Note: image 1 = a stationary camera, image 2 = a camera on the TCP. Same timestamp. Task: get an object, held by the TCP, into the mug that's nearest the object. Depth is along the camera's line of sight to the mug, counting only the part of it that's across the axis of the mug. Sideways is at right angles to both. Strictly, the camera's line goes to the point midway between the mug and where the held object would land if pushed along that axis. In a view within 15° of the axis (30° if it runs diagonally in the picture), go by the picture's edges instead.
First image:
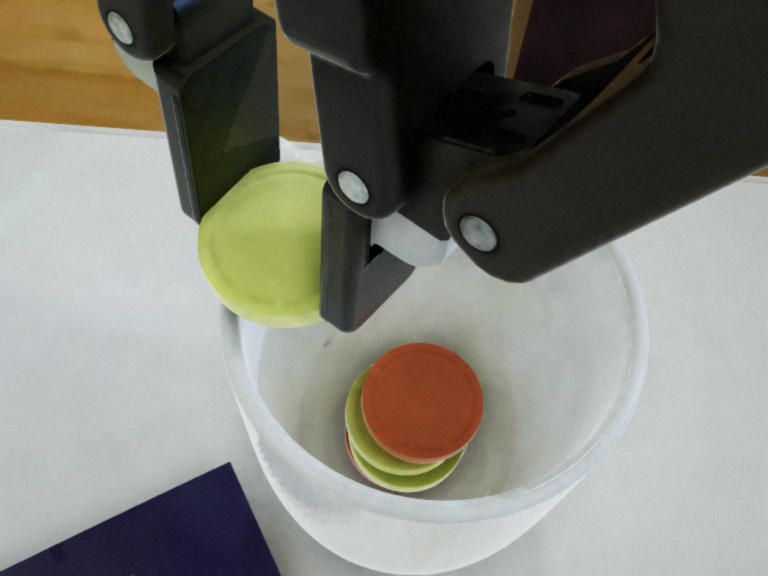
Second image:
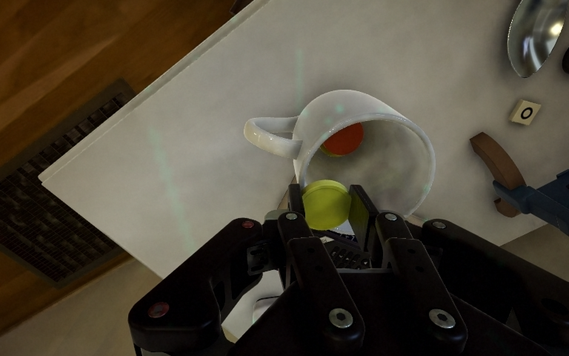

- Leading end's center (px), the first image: (290, 249)
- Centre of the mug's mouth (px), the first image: (435, 302)
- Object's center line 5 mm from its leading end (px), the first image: (287, 235)
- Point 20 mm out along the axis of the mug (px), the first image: (448, 249)
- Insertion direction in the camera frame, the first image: [-0.05, 0.47, 0.88]
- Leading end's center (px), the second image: (323, 203)
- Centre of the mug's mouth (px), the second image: (367, 181)
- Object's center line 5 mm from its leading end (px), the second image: (324, 208)
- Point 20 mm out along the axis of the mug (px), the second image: (378, 199)
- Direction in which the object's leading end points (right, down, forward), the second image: [-0.03, -0.51, 0.86]
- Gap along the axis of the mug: 5.5 mm
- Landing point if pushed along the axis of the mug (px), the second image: (321, 198)
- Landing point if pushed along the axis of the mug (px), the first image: (292, 263)
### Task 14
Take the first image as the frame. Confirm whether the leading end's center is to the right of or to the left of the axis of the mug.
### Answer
Left
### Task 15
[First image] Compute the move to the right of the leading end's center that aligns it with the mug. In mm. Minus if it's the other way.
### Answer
28.1
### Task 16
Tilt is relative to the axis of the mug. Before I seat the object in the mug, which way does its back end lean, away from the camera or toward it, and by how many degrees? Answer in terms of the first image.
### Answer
Toward the camera, by 2 degrees.
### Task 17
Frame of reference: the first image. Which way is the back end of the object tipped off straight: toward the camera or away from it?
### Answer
The back end is tipped toward the camera.
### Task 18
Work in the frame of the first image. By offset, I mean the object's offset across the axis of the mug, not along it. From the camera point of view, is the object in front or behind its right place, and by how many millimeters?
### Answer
Behind, 6.9 mm
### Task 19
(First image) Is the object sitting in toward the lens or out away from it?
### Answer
out
